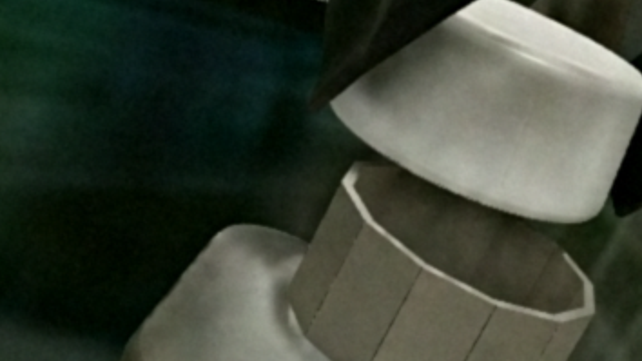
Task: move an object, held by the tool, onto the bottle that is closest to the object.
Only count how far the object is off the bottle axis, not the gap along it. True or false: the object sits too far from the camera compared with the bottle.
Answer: True

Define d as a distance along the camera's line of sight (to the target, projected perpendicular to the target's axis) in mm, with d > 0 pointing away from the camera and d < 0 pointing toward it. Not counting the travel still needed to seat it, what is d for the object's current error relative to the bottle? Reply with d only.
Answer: 17

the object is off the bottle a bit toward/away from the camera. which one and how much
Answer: away, 17 mm

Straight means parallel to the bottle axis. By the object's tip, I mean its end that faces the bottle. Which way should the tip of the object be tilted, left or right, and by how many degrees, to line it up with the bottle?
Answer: Left, 4 degrees

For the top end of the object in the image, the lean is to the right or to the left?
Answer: left

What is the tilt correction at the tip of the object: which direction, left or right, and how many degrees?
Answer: Left, 4°

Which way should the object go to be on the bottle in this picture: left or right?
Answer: right

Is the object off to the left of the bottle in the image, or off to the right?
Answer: It's off to the left.
